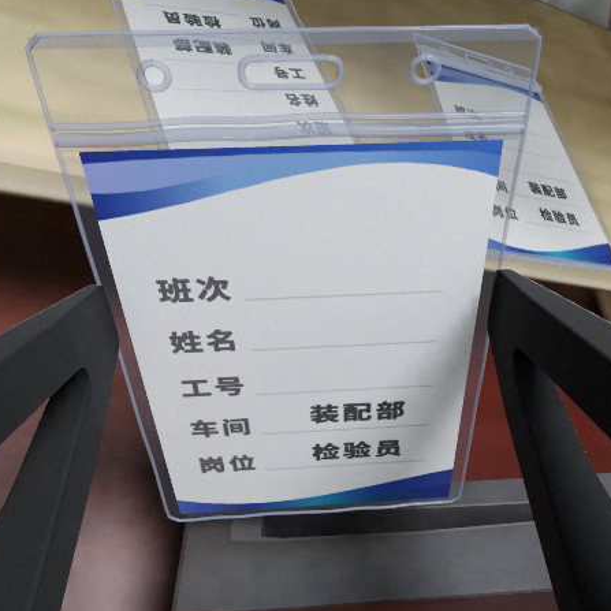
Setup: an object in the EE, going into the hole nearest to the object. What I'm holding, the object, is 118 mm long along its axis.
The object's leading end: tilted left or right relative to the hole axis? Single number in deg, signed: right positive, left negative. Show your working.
Leading end at (316, 512)
50 mm back along its center line: (308, 371)
If it were straight, that would be at (309, 374)
The difference has a component of 2.3 px left
At about 5.08 px/mm, that's 2.3 / 5.08 = 0.5 mm
Its back end leans asin(0.5 / 50) = 1° that way, so its leading end points right
Answer: 1
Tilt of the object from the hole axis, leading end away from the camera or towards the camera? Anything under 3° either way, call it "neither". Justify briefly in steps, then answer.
If it were straight, the object would be seen about 29° from end-on
It's seen about 30° from end-on
Its back end leans 30 - 29 = 1° away from the camera, so its leading end points towards the camera
Answer: neither
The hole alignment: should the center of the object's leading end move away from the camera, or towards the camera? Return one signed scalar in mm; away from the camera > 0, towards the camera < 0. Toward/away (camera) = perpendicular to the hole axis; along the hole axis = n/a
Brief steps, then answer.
Leading end at (316, 512), hole at (407, 520)
Gap along the axis ≈ 12.3 mm
Pushed straight in, it lands at (317, 538)
Its miss has a component of 22.4 px towards the camera
Scale that way ≈ 3.88 px/mm
Offset = 22.4 / 3.88 = 5.8 mm
Answer: 5.8
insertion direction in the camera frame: [-0.01, 0.82, 0.57]
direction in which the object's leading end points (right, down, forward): [0.00, 0.83, 0.56]
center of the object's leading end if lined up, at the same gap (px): (410, 494)
